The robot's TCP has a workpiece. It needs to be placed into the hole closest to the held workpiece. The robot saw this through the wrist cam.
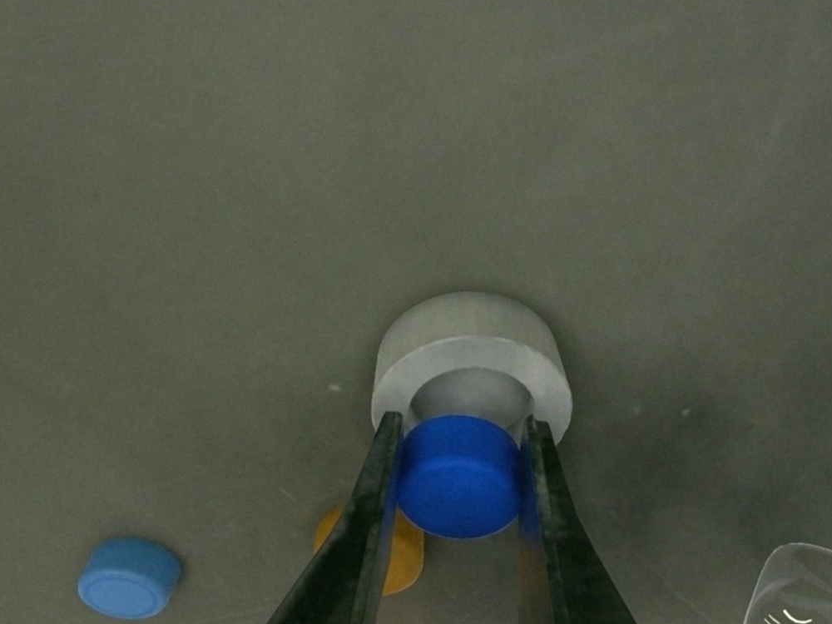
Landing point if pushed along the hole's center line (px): [458, 426]
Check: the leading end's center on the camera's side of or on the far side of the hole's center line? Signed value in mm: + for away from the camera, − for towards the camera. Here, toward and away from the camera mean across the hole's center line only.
3.6
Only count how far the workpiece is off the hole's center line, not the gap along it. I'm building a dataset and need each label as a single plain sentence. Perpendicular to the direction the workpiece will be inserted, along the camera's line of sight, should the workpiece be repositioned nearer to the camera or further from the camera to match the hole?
It should be repositioned nearer to the camera.
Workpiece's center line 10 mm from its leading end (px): [458, 492]
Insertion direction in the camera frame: [0.00, -0.49, 0.87]
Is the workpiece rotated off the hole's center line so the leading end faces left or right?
Right
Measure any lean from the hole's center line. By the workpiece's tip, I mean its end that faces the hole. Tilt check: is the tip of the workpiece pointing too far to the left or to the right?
right
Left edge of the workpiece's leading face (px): [400, 457]
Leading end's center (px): [459, 457]
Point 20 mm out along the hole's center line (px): [477, 479]
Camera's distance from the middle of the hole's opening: 15.8 cm
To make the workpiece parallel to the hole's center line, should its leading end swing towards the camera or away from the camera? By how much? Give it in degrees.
1° away
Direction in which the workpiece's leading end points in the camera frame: [0.07, -0.50, 0.86]
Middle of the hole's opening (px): [471, 416]
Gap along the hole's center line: 10.4 mm
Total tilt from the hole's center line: 4°
